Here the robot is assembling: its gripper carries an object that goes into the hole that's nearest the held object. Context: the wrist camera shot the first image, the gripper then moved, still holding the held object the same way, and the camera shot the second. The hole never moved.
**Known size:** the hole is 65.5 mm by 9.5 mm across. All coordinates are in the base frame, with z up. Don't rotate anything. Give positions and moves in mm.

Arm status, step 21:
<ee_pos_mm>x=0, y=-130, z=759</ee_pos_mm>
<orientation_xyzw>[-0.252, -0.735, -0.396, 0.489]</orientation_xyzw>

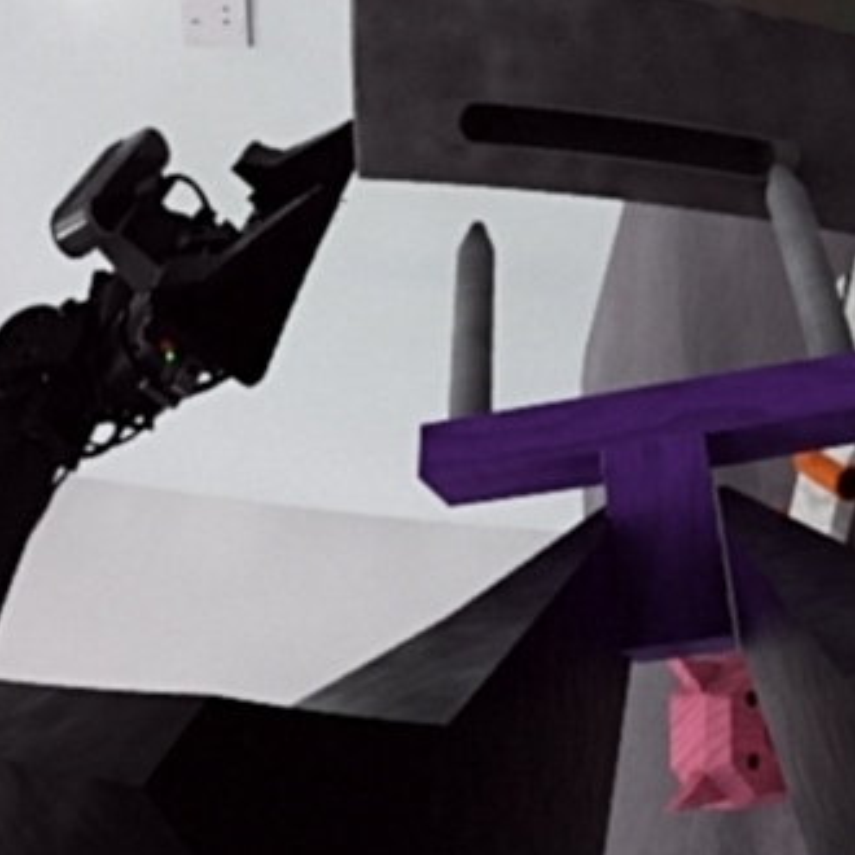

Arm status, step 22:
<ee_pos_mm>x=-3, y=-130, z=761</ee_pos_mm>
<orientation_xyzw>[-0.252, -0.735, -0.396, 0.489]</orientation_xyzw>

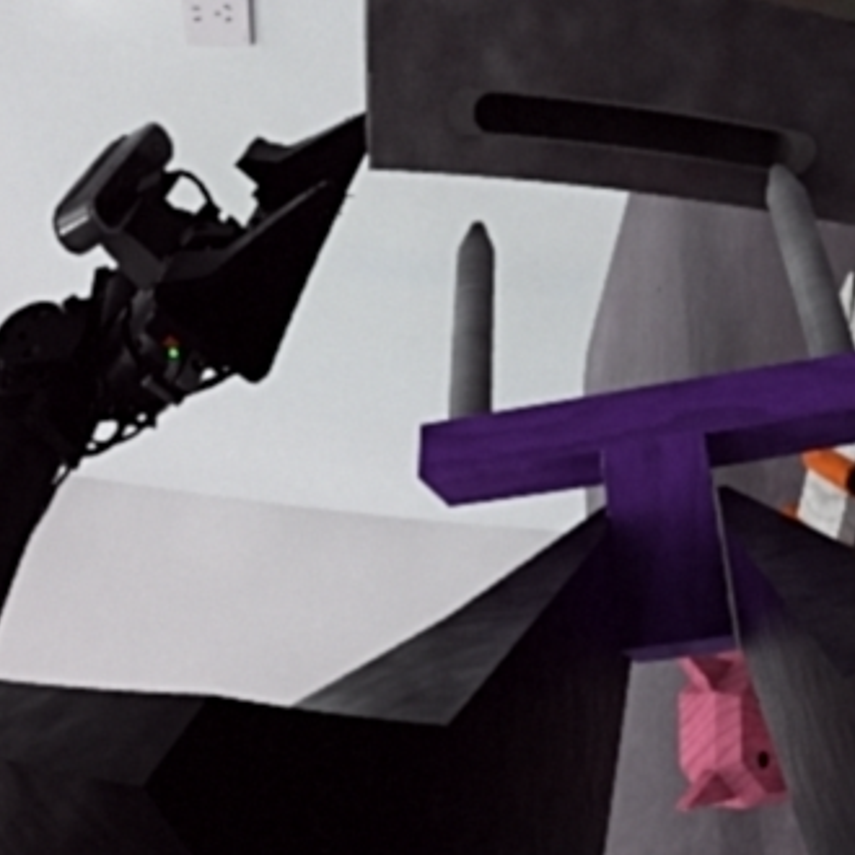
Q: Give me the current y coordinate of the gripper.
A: -130 mm

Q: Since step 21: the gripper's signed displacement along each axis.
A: x=-3, y=0, z=2
